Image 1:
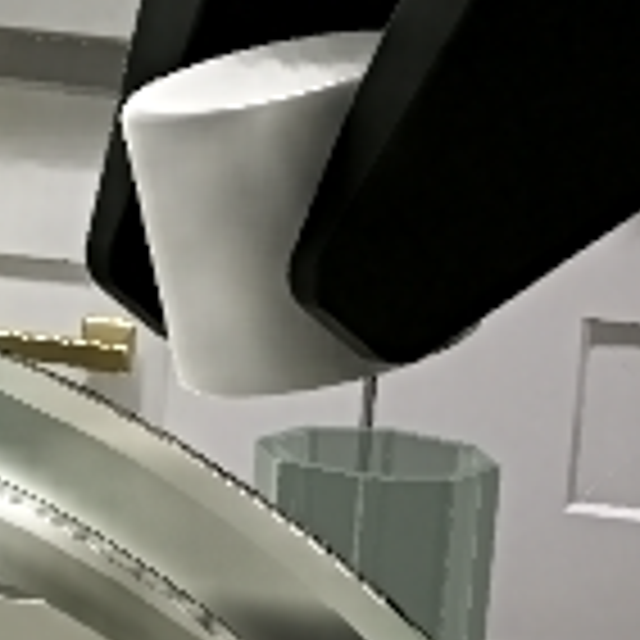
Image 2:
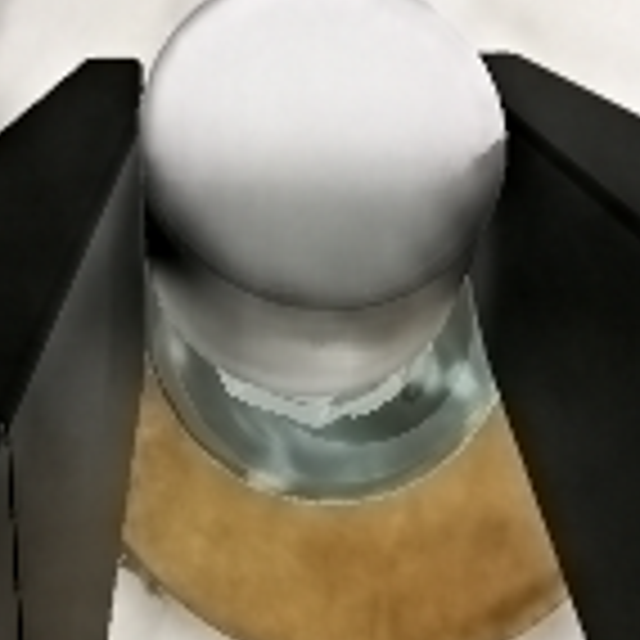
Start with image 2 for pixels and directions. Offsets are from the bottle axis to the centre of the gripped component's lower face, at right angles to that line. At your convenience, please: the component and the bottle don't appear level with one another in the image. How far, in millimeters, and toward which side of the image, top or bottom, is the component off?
Toward the top, 5 mm

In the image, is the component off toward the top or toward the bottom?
Top

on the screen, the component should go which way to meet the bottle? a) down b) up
a

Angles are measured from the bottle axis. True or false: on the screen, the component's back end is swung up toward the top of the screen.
True

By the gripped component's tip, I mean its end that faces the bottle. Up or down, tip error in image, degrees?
Down 15.9°

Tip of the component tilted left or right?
Left

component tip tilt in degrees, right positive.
-6.7
